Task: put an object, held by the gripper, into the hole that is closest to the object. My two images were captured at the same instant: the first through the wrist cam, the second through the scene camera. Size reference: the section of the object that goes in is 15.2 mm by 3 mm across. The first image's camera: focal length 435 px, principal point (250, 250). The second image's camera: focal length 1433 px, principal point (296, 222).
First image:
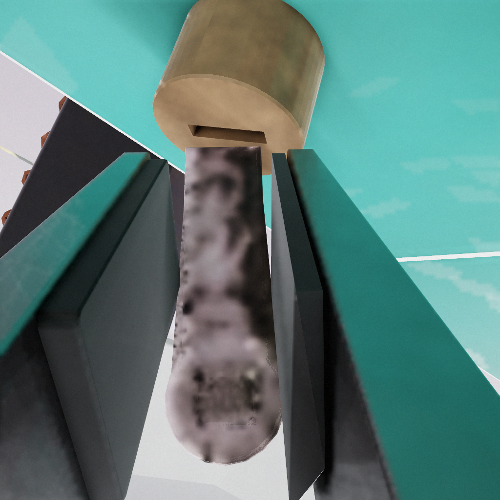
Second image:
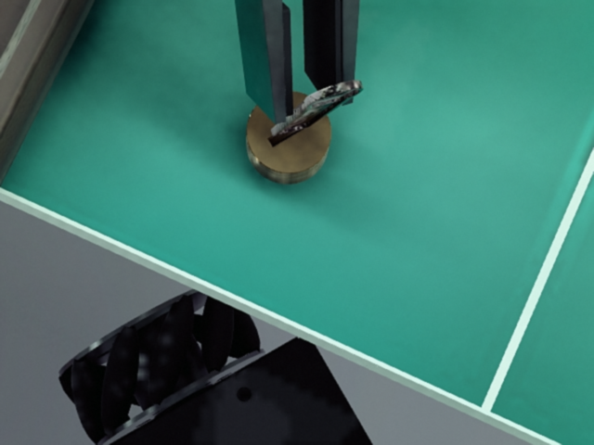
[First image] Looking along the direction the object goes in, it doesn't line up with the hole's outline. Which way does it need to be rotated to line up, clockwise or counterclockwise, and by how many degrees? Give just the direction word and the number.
counterclockwise 13
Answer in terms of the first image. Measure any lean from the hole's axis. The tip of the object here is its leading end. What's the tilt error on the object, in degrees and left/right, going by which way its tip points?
17° left
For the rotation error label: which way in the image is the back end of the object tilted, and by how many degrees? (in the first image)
Right, 17°
